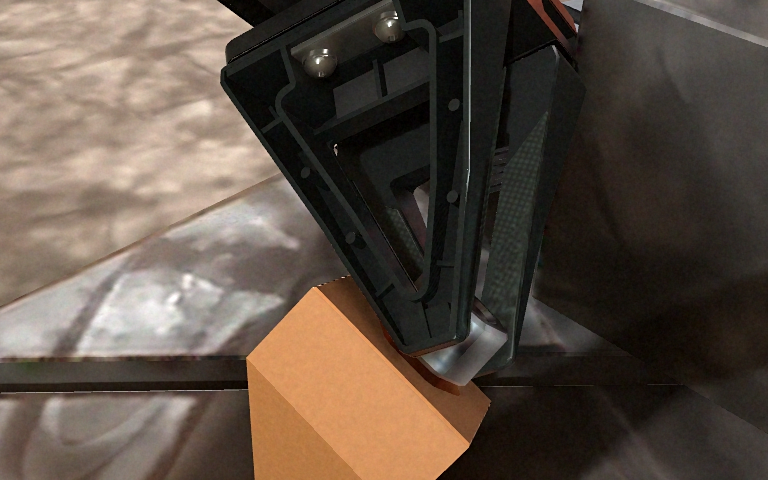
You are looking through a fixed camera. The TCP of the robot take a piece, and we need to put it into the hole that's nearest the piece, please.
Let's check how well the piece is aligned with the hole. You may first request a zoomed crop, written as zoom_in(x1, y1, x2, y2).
zoom_in(340, 270, 510, 440)
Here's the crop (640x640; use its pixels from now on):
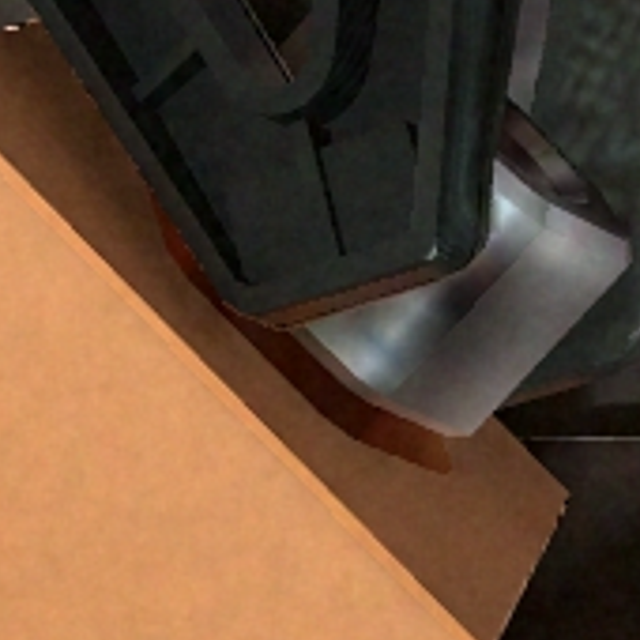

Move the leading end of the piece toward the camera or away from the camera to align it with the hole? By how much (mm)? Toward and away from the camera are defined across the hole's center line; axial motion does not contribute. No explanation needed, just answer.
away, 0.1 mm

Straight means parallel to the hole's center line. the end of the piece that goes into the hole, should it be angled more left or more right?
left

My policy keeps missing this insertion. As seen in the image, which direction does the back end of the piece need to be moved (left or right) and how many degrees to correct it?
Right, 2 degrees

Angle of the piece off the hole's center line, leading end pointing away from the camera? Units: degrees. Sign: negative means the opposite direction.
-1

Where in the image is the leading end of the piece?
(314, 308)

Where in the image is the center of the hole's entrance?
(296, 316)

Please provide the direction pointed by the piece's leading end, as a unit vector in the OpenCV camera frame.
[-0.65, 0.74, 0.17]

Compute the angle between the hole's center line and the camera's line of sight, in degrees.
75°

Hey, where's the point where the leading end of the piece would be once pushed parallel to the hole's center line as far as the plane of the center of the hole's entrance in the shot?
(301, 321)

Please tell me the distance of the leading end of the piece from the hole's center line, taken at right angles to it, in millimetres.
0.4 mm
